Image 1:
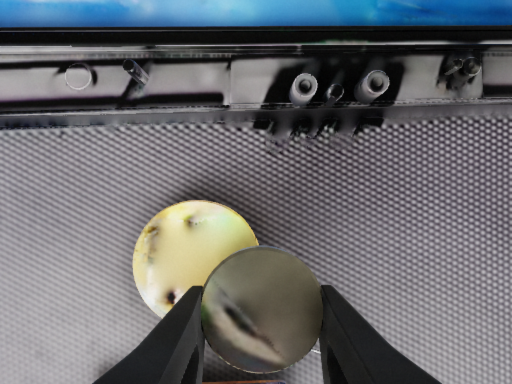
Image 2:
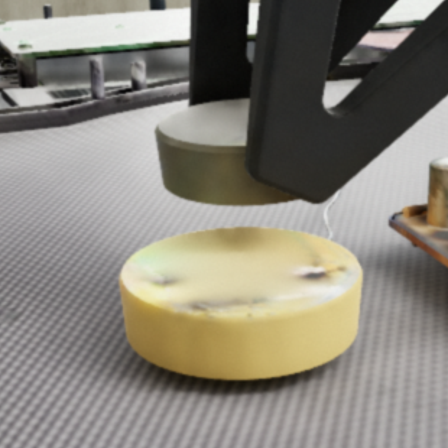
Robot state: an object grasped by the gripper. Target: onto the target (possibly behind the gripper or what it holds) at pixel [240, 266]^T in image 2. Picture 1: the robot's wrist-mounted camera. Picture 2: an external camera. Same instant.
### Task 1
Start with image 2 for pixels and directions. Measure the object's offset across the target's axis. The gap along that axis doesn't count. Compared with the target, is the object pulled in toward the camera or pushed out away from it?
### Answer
Pushed out
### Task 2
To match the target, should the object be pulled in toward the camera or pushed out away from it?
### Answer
Pulled in
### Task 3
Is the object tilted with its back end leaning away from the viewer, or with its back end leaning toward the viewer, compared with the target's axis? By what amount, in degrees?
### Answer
Toward, 0.6 degrees
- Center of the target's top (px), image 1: (196, 265)
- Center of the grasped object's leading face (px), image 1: (261, 300)
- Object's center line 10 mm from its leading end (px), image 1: (261, 311)
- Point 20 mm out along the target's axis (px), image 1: (185, 281)
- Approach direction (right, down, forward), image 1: [-0.01, -0.03, 1.00]
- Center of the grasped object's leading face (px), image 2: (250, 176)
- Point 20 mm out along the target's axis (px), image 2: (237, 146)
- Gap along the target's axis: 0.9 cm
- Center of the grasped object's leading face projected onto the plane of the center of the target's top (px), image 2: (251, 222)
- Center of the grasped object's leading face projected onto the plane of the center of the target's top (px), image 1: (260, 292)
